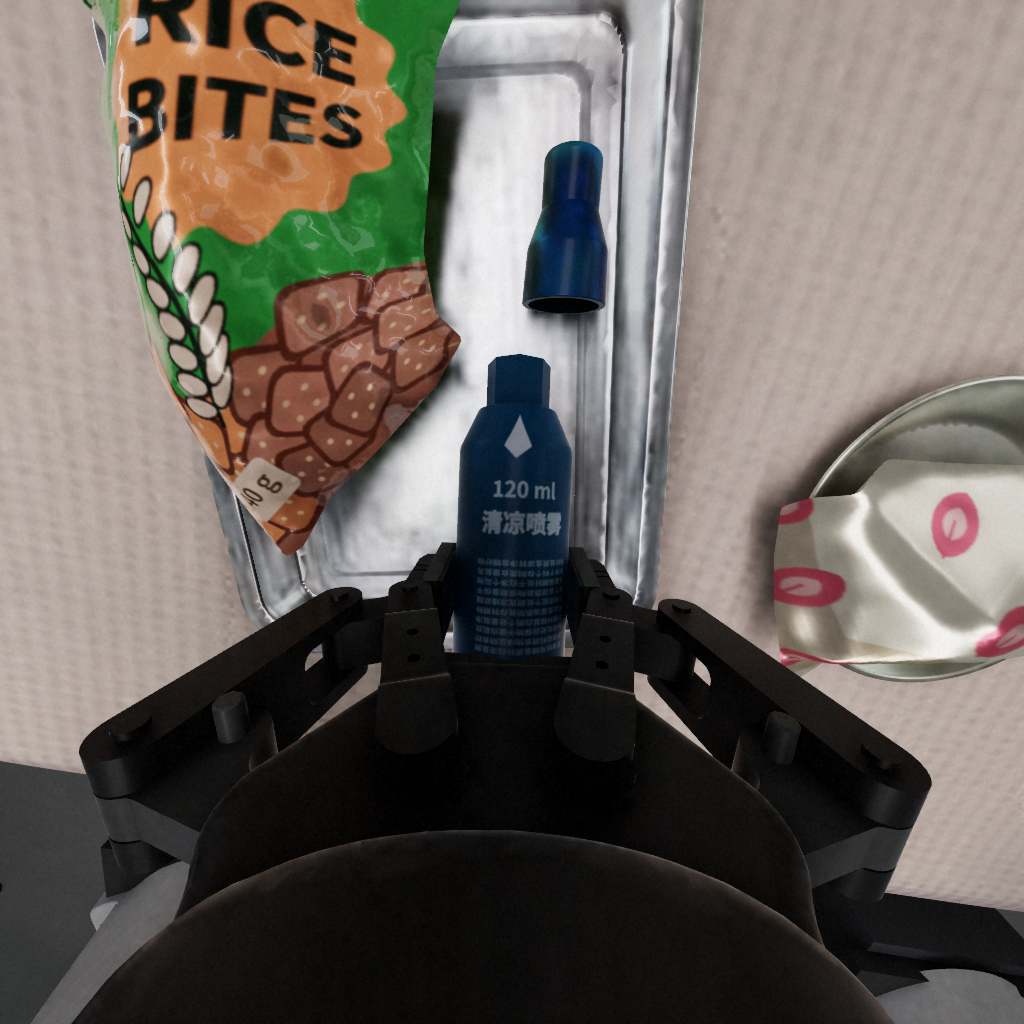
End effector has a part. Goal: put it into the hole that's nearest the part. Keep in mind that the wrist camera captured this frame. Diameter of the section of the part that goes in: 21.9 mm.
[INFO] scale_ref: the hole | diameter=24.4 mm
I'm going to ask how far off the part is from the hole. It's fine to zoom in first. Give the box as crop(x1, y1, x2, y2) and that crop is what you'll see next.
crop(390, 210, 720, 540)
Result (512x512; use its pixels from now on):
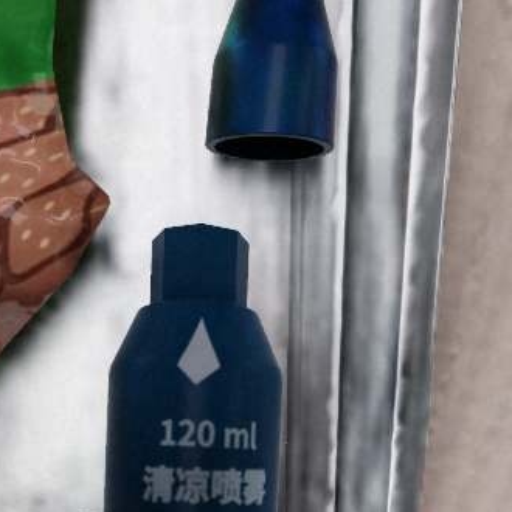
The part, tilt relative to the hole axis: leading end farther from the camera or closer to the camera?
Farther
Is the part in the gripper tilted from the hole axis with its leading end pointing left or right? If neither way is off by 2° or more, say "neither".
neither
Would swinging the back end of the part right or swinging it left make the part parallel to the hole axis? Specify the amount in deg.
Left, 1.1°
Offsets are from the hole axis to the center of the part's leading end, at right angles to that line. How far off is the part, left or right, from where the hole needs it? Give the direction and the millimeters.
14.7 mm left
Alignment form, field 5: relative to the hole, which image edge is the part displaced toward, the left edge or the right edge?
Left edge
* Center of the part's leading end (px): x=200, y=242
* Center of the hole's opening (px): x=268, y=149
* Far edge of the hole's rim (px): x=265, y=160
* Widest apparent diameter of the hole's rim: 109 px
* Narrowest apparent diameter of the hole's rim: 24 px
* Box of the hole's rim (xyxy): [214, 136, 324, 160]
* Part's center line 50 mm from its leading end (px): x=192, y=448
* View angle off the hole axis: 78.8°
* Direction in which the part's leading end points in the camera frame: [0.04, -1.00, -0.01]
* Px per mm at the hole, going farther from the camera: 1.0
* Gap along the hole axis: 20.4 mm
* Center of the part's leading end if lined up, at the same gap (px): x=261, y=244
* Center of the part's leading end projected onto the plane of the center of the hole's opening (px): x=204, y=149
